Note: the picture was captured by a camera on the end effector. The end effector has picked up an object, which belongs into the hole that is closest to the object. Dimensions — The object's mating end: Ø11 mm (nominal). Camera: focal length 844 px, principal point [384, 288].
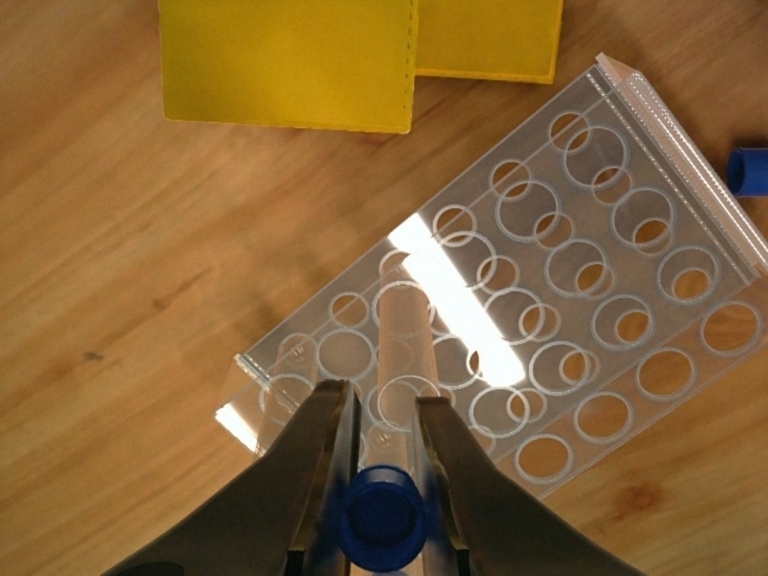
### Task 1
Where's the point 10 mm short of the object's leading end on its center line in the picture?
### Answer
[382, 513]
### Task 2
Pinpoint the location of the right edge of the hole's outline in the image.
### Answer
[439, 403]
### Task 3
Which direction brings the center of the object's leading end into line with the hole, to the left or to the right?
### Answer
right
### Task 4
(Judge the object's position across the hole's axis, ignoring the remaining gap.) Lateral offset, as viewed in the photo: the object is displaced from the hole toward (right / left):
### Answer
Left
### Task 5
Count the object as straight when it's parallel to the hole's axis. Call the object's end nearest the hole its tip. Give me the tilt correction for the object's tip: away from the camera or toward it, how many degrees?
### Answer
Toward the camera, 21°
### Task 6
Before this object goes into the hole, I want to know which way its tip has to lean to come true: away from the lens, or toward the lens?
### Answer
Toward the lens
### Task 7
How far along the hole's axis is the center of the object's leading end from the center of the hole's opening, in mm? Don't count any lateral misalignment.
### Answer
28 mm
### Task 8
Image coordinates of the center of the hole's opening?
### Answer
[409, 403]
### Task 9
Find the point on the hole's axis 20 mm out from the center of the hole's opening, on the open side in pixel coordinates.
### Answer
[412, 463]
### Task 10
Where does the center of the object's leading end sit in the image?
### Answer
[382, 494]
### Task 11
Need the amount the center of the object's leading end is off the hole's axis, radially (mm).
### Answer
5
